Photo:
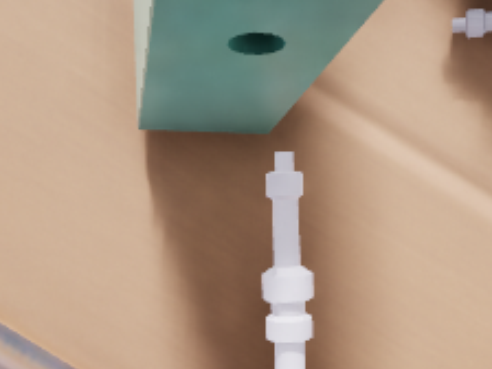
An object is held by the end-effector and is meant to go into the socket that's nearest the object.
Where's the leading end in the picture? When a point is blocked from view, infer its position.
(283, 151)
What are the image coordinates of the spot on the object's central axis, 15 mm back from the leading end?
(287, 277)
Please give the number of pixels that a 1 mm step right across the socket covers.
8.8
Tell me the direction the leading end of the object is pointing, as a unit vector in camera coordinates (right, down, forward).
[-0.03, -0.98, -0.22]
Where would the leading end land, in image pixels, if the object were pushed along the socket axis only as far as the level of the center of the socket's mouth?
(281, 51)
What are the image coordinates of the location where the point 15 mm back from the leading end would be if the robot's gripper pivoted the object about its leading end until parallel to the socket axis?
(286, 279)
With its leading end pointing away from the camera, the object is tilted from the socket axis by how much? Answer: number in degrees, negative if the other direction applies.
-10.6
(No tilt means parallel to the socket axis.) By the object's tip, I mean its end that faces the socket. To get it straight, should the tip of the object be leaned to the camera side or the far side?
Lean it 10.6° to the far side.
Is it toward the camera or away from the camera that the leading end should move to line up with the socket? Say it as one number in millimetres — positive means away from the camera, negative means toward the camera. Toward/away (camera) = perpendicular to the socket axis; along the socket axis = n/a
-2
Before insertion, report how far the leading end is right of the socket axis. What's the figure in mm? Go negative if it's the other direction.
3
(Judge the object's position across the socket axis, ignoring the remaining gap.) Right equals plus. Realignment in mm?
-3 mm
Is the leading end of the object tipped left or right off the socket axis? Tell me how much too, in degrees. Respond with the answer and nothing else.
Left, 0.5°
